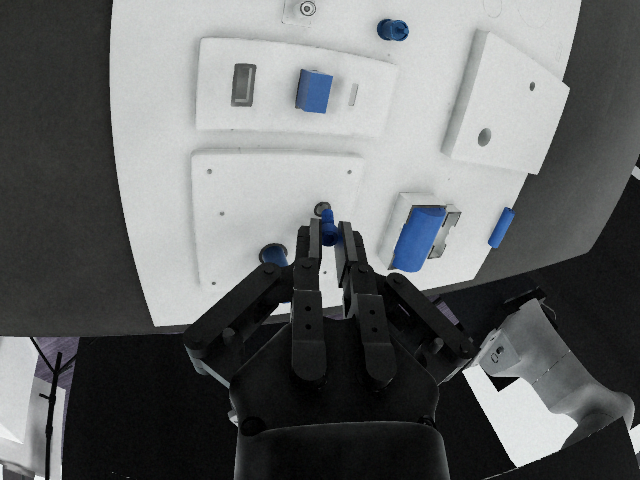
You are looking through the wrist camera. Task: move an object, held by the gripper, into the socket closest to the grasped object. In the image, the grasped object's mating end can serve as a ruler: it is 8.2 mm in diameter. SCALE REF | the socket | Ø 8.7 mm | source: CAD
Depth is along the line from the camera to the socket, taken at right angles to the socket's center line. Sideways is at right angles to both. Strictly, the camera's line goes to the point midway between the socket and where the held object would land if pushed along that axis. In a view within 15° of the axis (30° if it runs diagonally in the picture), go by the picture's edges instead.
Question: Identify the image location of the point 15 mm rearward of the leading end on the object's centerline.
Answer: (327, 225)
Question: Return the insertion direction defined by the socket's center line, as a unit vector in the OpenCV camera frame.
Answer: [-0.33, -0.59, 0.73]
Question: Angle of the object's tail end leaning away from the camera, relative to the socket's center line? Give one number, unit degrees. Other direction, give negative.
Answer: -10
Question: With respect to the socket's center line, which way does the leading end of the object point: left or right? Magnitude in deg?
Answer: 17 deg right
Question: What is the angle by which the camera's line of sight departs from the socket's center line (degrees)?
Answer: 38
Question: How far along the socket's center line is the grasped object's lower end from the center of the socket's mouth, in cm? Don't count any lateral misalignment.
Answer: 0.43 cm
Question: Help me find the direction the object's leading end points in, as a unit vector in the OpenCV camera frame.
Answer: [0.00, -0.62, 0.79]
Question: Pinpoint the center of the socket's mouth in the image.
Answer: (322, 209)
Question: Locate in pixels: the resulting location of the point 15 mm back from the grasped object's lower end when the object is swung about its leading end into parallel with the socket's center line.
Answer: (335, 225)
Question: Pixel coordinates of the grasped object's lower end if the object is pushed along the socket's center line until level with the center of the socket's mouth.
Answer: (325, 209)
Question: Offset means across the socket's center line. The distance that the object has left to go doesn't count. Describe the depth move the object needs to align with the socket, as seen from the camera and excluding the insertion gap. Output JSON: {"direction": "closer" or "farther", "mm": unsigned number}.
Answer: {"direction": "closer", "mm": 1.6}
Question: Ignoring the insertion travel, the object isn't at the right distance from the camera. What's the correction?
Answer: Bring it closer to the camera.
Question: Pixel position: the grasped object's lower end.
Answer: (327, 213)
